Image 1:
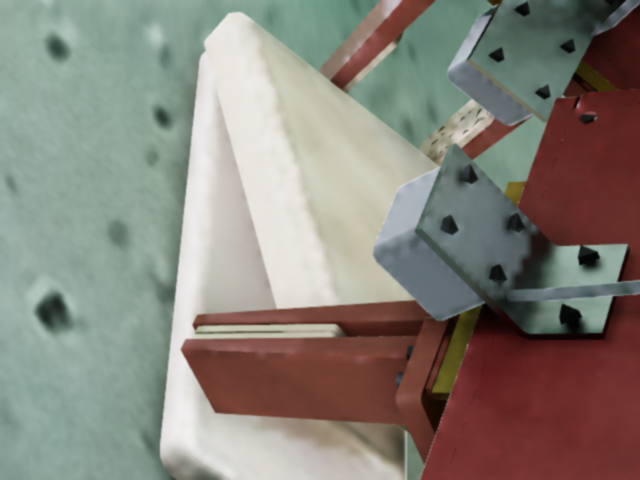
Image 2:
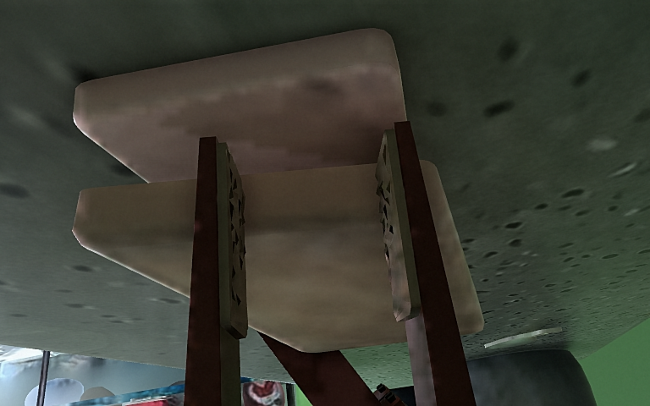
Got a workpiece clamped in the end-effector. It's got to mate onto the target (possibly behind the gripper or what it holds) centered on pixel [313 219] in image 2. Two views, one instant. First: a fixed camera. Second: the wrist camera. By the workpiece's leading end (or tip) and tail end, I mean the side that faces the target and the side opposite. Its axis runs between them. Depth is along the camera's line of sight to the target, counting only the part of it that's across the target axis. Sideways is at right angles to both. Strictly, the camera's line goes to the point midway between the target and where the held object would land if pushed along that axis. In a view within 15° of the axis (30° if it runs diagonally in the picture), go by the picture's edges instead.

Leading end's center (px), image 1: x=355, y=259
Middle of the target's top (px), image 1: x=307, y=282
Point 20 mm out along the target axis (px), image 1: x=352, y=244
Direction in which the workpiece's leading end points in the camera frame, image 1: [-0.62, 0.63, 0.46]
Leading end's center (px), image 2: x=330, y=259
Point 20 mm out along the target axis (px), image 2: x=319, y=272
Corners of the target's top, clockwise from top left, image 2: x=67, y=124, x=396, y=43, x=426, y=263, x=280, y=289
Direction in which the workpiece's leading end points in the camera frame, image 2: [-0.09, -0.84, 0.53]
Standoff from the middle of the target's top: 16.1 mm
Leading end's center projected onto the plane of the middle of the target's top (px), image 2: x=324, y=217
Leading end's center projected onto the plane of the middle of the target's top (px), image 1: x=319, y=289

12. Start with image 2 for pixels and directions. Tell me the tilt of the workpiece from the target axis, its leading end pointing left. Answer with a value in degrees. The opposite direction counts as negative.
-1

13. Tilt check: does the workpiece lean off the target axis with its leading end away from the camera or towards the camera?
Away

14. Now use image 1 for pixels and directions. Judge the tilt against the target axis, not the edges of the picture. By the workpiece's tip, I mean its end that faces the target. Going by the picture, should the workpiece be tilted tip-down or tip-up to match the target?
tip-up

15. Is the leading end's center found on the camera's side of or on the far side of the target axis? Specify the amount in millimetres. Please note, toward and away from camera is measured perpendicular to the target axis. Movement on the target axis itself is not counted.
1.9 mm to the far side

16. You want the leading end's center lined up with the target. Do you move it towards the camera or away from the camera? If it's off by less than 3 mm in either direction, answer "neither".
neither

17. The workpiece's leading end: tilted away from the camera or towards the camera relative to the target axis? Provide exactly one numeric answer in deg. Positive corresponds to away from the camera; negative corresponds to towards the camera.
-7
